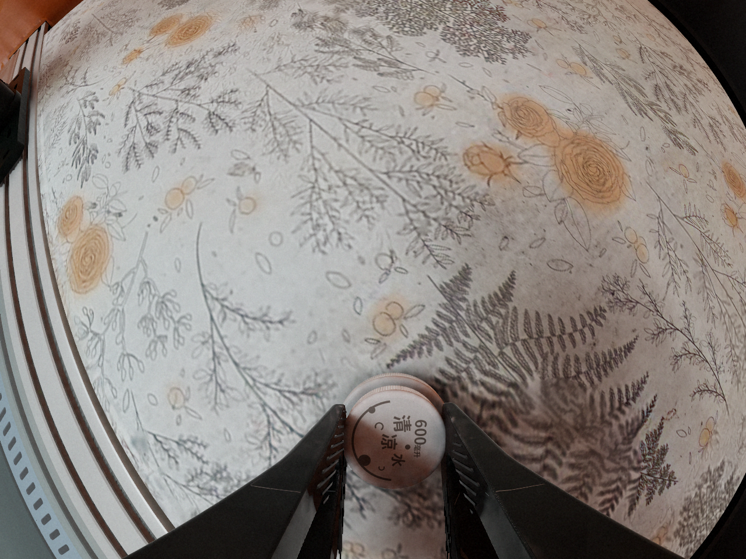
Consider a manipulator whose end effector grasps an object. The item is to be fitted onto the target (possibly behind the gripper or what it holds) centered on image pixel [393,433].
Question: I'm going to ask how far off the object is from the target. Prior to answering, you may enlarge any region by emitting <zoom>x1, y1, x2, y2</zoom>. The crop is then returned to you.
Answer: <zoom>280, 300, 520, 540</zoom>
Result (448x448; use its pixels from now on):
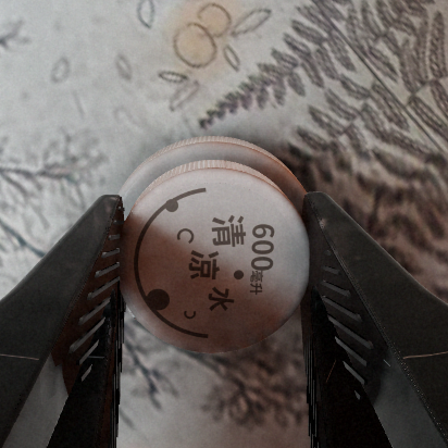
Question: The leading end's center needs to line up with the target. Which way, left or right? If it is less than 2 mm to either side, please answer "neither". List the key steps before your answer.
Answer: Leading end at x=212, y=246, target at x=212, y=250
Gap along the axis ≈ 5.5 mm
Pushed straight on, it lands at x=211, y=239
Its miss has a component of 0.3 px left
Scale that way ≈ 5.82 px/mm
Offset = 0.3 / 5.82 = 0.1 mm
=> neither
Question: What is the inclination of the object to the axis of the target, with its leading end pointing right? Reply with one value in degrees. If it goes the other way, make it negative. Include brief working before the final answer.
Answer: Leading end at x=212, y=246
10 mm back along its center line: x=213, y=257
If it were straight, that would be at x=212, y=259
The difference has a component of 0.7 px right
At about 6.75 px/mm, that's 0.7 / 6.75 = 0.1 mm
Its tail end leans asin(0.1 / 10) = 1° that way, so its leading end points left
=> -1
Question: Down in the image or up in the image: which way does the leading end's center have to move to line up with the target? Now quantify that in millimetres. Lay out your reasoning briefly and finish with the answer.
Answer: Leading end at x=212, y=246, target at x=212, y=250
Gap along the axis ≈ 5.5 mm
Pushed straight on, it lands at x=211, y=239
Its miss has a component of 10.4 px up in the image
Scale that way ≈ 5.51 px/mm
Offset = 10.4 / 5.51 = 1.9 mm
=> Down, 1.9 mm
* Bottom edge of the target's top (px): x=211, y=350
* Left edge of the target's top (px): x=101, y=248
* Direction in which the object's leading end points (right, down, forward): [0.04, 0.26, 0.96]
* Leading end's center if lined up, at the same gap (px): x=212, y=256
